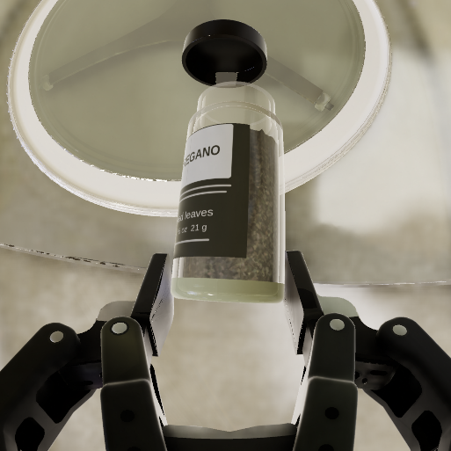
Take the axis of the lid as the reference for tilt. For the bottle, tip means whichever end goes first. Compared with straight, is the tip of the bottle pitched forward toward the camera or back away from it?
The tip is pitched back away from the camera.
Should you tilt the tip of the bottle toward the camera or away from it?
toward
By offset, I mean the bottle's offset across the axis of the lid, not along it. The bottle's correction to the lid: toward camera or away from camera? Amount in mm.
Toward camera, 2 mm.
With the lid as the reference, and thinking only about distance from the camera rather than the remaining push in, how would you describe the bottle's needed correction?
Closer to the camera
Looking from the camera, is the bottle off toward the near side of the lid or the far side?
Far side
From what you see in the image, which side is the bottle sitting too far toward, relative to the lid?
The right
